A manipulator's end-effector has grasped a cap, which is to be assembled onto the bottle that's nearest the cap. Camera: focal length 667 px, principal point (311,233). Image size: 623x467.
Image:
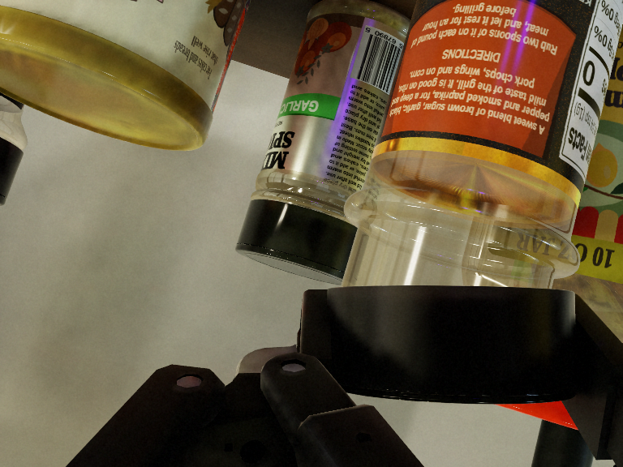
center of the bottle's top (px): (453,250)
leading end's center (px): (446,290)
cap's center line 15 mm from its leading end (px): (446,356)
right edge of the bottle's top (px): (568,279)
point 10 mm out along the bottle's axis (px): (442,290)
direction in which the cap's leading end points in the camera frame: [0.02, -0.99, 0.12]
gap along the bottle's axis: 9.8 mm
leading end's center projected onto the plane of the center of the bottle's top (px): (457,250)
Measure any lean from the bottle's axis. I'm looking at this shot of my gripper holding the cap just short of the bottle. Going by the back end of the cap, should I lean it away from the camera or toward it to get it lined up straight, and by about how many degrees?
Toward the camera, 5°
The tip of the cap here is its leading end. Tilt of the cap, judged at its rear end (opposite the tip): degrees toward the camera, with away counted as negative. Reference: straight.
-5°
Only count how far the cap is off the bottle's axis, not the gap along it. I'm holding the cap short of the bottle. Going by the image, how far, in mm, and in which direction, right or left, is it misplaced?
0.9 mm, right
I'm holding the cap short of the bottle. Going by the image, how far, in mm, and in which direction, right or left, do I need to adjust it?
0.9 mm, left
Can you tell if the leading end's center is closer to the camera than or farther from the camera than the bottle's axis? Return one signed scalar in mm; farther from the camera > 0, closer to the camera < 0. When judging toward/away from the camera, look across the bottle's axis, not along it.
-0.5
